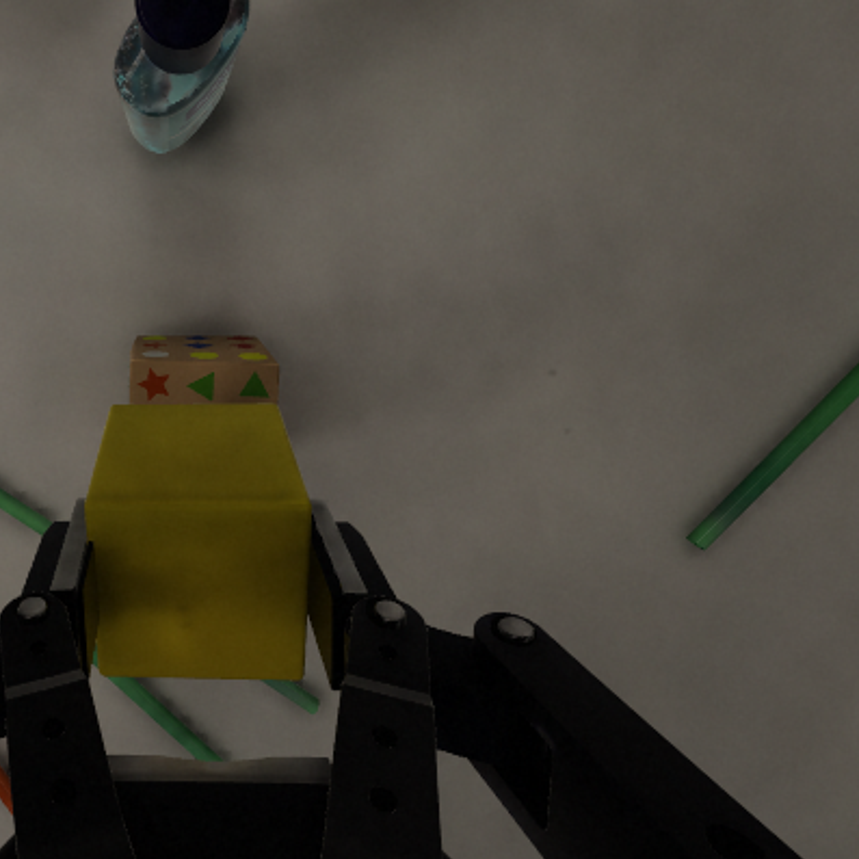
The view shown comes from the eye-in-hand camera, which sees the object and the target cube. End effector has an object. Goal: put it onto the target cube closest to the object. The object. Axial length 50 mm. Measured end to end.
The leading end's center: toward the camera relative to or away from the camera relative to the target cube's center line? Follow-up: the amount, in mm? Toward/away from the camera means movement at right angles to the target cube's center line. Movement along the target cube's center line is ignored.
away, 0.3 mm
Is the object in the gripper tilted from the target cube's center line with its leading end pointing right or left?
right
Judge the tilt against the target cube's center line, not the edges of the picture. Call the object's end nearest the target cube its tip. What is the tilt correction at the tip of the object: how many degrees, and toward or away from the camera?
10° away from the camera
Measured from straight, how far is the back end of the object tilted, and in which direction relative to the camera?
10°, away from the camera
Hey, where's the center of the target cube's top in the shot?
(202, 434)
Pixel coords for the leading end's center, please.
(194, 475)
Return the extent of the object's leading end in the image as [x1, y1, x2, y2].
[109, 401, 278, 543]
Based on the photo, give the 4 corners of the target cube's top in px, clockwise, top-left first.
(129, 359), (280, 364), (272, 508), (126, 501)
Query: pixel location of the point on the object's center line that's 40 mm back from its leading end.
(197, 568)
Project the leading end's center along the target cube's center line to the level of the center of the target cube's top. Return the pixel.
(191, 436)
